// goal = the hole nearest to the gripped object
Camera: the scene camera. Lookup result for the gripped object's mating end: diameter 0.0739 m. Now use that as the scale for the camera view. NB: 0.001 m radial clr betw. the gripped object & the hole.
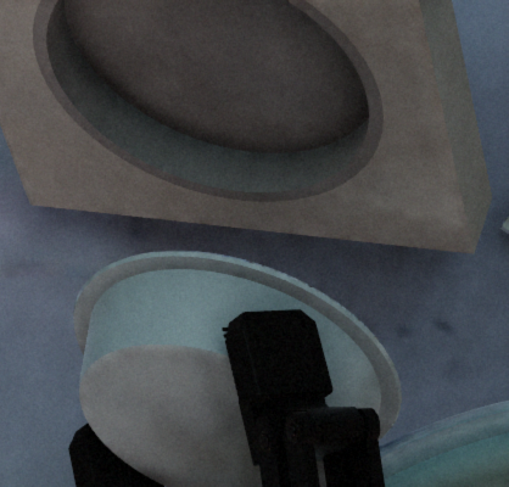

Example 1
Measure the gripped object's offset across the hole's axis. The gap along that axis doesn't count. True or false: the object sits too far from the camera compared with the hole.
True
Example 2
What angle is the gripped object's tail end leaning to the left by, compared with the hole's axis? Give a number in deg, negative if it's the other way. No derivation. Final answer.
-1
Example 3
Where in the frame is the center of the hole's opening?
[205, 81]
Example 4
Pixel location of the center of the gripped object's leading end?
[237, 355]
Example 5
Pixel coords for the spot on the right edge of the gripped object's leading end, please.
[397, 416]
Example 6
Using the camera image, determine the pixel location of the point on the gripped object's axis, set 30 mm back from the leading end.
[197, 467]
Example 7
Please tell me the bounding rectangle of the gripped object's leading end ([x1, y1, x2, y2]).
[75, 247, 402, 456]
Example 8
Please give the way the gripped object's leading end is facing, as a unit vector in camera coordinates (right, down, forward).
[0.30, -0.77, 0.56]
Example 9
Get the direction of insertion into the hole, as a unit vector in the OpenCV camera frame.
[0.32, -0.76, 0.57]
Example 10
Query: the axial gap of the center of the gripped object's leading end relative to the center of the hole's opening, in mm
58.1 mm
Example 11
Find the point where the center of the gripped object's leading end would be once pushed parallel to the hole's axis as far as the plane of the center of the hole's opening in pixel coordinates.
[312, 155]
